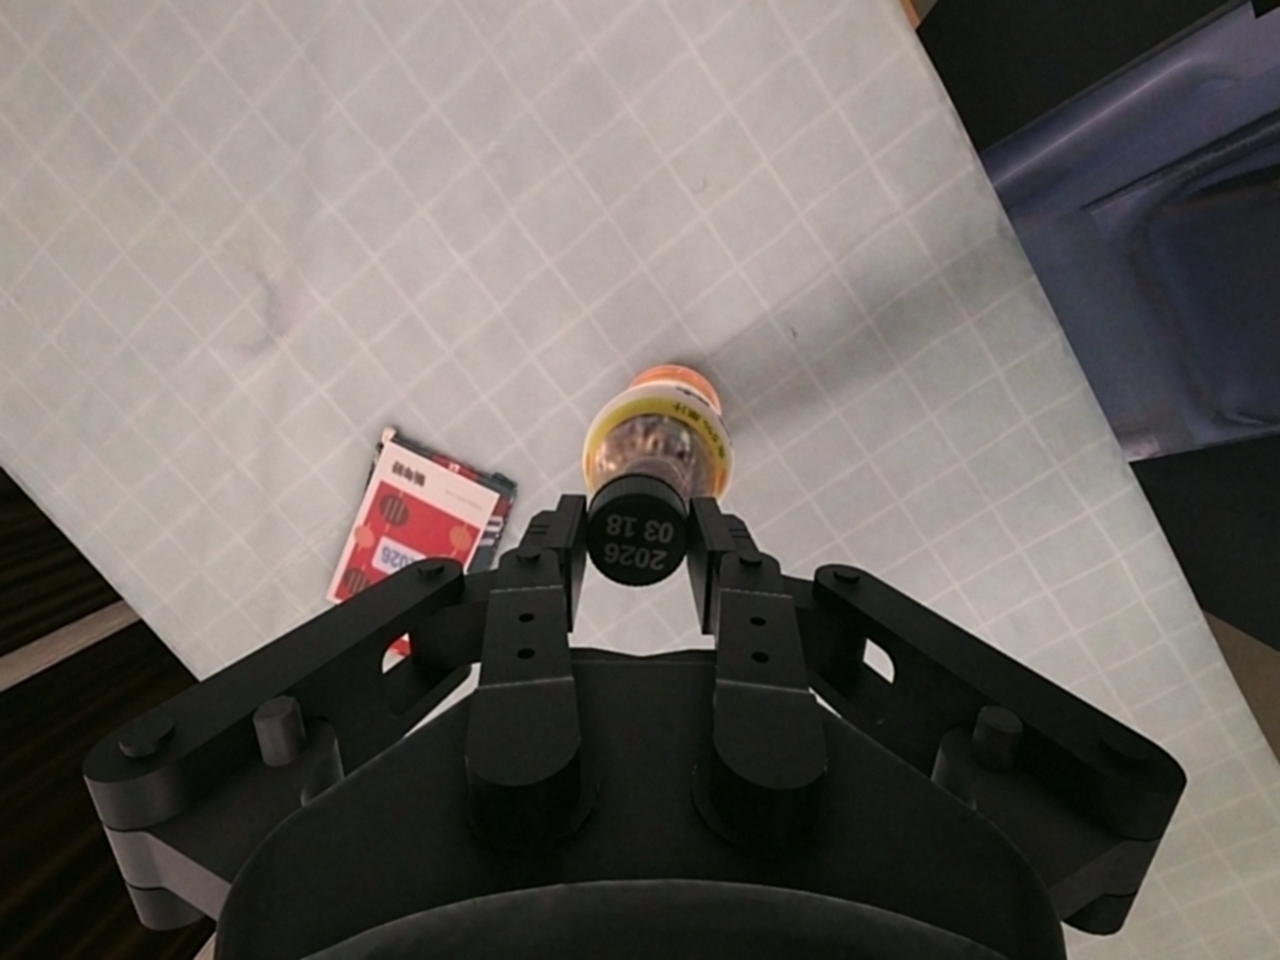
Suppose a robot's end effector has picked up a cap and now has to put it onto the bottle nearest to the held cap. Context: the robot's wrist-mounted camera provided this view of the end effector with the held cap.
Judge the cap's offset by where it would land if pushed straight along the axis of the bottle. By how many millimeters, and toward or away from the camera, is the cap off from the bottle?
1.8 mm toward the camera.
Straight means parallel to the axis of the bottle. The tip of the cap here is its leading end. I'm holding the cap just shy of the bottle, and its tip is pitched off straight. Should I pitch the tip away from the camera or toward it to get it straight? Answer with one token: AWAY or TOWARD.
AWAY
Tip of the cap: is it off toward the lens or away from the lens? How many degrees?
Toward the lens, 2°
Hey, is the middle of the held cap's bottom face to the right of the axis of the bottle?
no
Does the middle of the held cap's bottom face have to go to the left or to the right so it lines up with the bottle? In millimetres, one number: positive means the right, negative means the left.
1.4
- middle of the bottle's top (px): (646, 503)
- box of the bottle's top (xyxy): [610, 468, 682, 537]
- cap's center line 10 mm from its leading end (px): (637, 532)
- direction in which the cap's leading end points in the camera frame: [-0.01, -0.33, 0.94]
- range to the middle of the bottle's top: 19.0 cm
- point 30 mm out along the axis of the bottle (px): (637, 535)
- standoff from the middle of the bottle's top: 21.9 mm
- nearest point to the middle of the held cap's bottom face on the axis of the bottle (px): (640, 525)
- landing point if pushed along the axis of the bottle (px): (643, 497)
